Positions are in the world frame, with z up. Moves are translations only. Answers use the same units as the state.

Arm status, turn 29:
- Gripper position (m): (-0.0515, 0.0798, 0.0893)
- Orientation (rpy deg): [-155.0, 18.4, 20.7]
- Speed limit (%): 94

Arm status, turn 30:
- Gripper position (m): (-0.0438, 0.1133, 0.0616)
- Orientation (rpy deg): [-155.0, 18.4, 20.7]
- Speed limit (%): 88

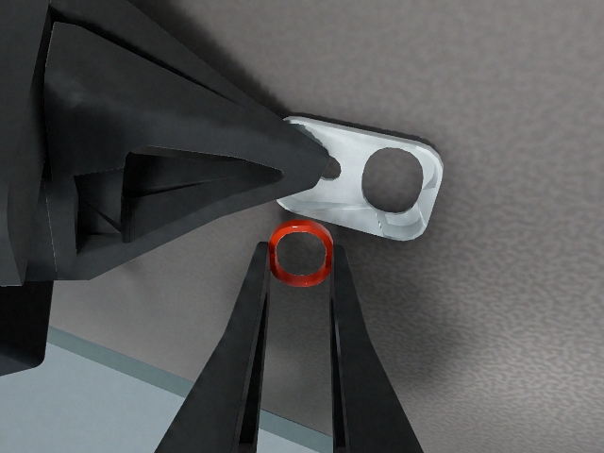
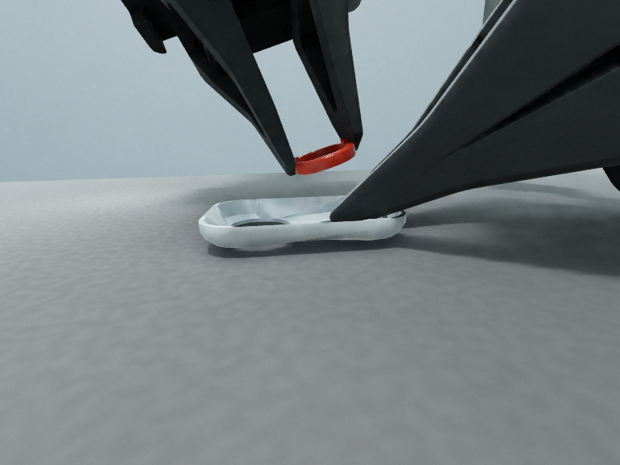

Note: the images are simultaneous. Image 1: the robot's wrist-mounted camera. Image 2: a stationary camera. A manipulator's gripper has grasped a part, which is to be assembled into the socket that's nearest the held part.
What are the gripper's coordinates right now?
(-0.0438, 0.1133, 0.0616)
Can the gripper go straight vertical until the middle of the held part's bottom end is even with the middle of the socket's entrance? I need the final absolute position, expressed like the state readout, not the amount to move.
(-0.0438, 0.1133, 0.0503)
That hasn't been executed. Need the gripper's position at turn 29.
(-0.0515, 0.0798, 0.0893)
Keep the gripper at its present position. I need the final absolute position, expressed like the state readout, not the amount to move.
(-0.0438, 0.1133, 0.0616)
